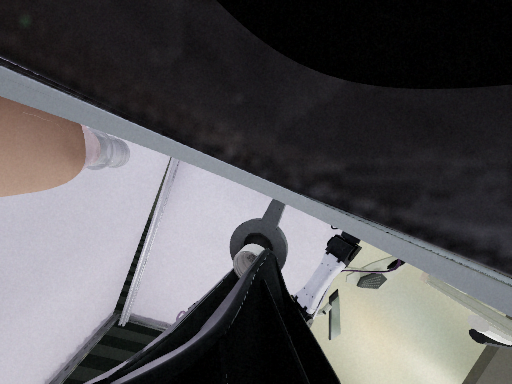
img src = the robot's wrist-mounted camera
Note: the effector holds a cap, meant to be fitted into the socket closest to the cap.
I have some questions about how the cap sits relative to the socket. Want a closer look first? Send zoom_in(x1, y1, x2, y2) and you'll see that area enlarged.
zoom_in(230, 200, 330, 300)
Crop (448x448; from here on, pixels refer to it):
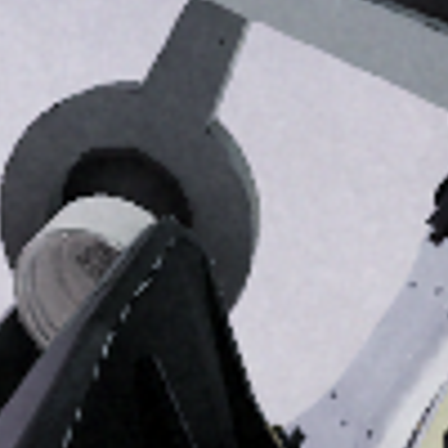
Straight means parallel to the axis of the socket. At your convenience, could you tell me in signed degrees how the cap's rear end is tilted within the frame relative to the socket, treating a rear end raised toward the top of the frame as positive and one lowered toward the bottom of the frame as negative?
-12°
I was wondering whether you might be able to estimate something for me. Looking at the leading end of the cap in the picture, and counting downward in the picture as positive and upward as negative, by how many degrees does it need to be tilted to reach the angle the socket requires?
+12°
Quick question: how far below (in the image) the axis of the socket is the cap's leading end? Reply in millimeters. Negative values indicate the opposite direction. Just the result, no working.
4.6
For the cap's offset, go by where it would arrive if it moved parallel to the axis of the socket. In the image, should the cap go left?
Yes
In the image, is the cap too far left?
No
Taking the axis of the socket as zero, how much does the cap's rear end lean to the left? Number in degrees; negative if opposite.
3
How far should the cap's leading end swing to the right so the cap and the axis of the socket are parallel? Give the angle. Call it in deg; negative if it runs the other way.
-3
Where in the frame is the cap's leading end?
[114, 262]
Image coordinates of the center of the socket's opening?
[117, 223]
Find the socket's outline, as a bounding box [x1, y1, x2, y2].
[47, 145, 193, 301]
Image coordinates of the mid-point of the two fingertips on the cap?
[74, 264]
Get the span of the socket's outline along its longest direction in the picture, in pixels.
160 px
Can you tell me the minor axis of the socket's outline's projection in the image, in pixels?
141 px
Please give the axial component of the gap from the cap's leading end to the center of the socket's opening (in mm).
8.6 mm
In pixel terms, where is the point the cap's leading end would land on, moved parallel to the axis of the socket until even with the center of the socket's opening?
[127, 246]
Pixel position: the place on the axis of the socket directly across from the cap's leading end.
[104, 237]
